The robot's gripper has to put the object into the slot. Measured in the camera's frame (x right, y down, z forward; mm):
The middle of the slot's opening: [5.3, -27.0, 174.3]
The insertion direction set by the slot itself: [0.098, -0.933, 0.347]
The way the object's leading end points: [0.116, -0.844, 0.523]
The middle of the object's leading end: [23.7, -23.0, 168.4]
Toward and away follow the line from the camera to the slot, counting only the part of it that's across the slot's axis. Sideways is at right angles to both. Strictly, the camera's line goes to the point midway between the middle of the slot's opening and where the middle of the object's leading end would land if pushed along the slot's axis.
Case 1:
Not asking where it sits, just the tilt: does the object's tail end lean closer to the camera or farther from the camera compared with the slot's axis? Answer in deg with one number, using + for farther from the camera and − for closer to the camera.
-11
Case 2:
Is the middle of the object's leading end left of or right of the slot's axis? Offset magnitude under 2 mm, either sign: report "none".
right
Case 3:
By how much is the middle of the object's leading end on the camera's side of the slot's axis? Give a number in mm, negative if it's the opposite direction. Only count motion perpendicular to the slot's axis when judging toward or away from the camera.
3.4
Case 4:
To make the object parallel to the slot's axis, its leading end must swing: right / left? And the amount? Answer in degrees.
left, 1°
